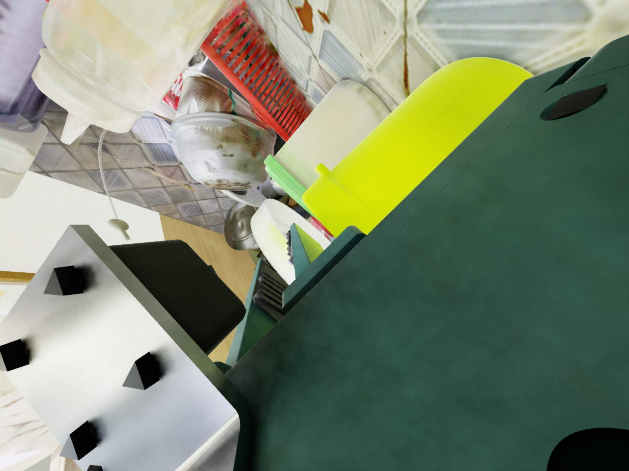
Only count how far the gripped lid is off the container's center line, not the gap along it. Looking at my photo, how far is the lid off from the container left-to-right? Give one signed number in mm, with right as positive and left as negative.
-15.8 mm
